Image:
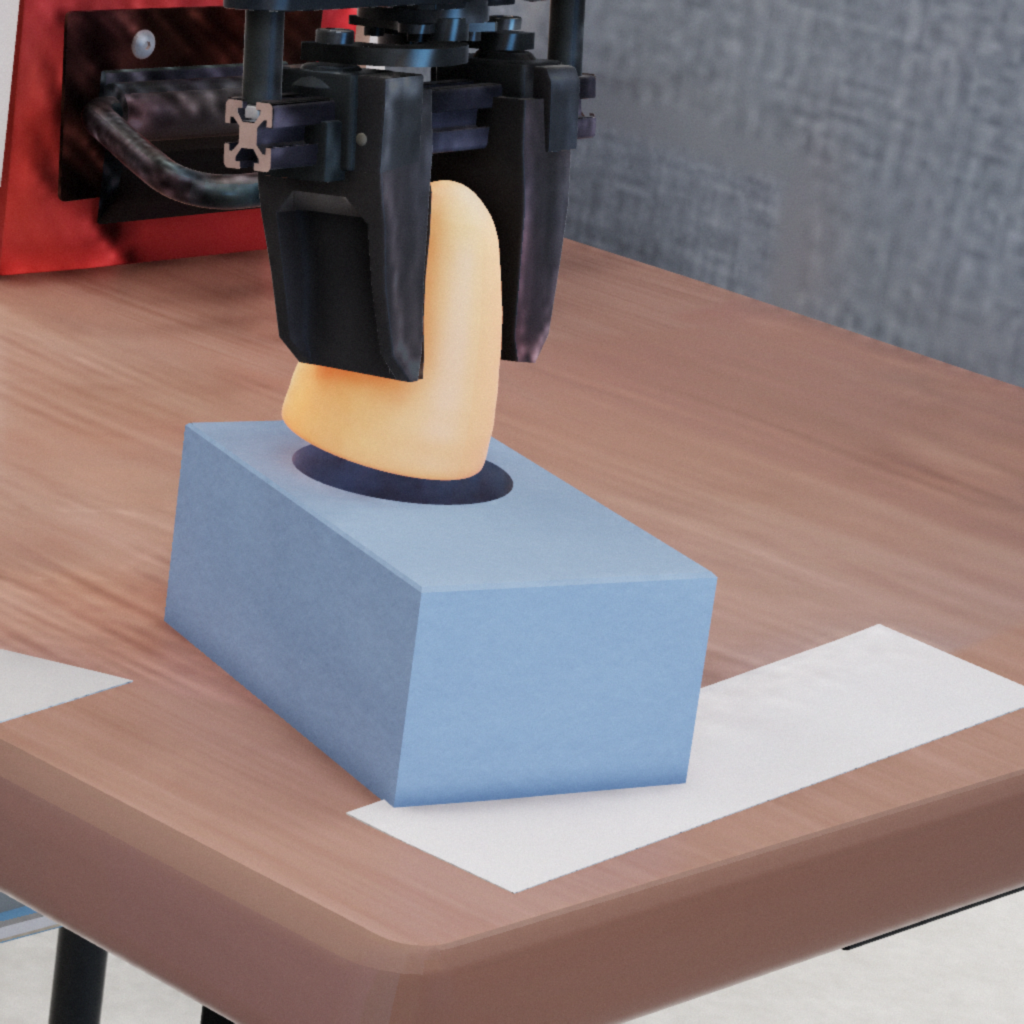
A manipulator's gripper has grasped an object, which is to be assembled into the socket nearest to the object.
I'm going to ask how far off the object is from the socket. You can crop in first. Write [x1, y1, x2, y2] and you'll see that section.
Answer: [120, 40, 640, 560]
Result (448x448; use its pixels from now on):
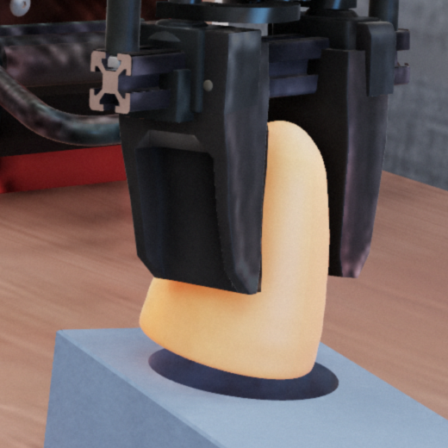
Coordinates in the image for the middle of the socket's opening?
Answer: [243, 370]
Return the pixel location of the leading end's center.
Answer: [225, 345]
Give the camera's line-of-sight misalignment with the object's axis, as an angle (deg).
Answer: 72.4°
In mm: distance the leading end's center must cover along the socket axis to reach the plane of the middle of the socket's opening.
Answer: 4.7 mm
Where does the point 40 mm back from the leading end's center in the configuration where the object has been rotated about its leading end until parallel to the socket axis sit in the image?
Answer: [249, 152]
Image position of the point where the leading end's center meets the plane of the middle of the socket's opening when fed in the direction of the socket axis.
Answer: [222, 368]
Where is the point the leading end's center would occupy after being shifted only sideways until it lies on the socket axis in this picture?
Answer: [246, 348]
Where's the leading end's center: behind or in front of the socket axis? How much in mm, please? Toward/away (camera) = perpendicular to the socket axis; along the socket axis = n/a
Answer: 0.0 mm
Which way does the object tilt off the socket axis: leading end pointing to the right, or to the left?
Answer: Left
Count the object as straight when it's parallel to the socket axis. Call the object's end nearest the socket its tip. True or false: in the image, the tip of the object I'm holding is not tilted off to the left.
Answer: False
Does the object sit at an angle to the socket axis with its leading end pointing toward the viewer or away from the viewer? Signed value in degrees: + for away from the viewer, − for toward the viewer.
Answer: +1.8
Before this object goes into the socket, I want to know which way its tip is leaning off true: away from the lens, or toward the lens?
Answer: Away from the lens
